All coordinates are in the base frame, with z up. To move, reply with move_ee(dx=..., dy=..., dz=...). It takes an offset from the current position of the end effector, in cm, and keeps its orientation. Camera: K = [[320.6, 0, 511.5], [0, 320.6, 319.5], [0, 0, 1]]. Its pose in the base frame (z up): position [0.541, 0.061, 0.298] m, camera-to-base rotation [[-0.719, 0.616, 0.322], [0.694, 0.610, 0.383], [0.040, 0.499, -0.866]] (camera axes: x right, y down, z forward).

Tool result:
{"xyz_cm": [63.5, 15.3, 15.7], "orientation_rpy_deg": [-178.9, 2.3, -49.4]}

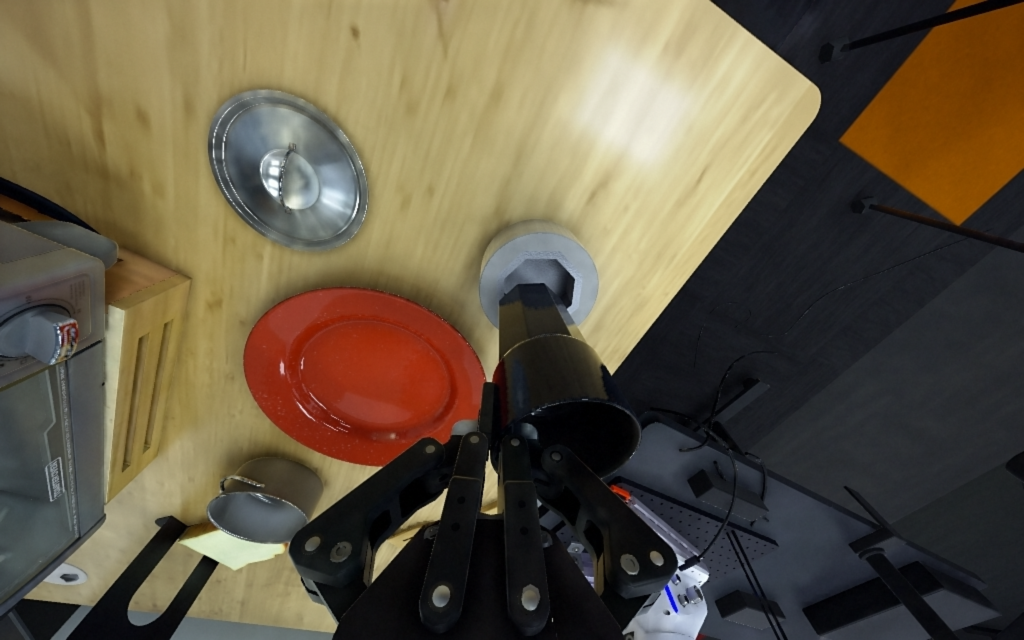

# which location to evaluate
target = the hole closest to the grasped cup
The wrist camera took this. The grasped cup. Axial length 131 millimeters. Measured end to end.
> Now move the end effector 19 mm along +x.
move_ee(dx=1.9, dy=0.0, dz=0.0)

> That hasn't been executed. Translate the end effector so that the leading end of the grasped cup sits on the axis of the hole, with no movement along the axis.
move_ee(dx=-1.3, dy=0.1, dz=0.0)
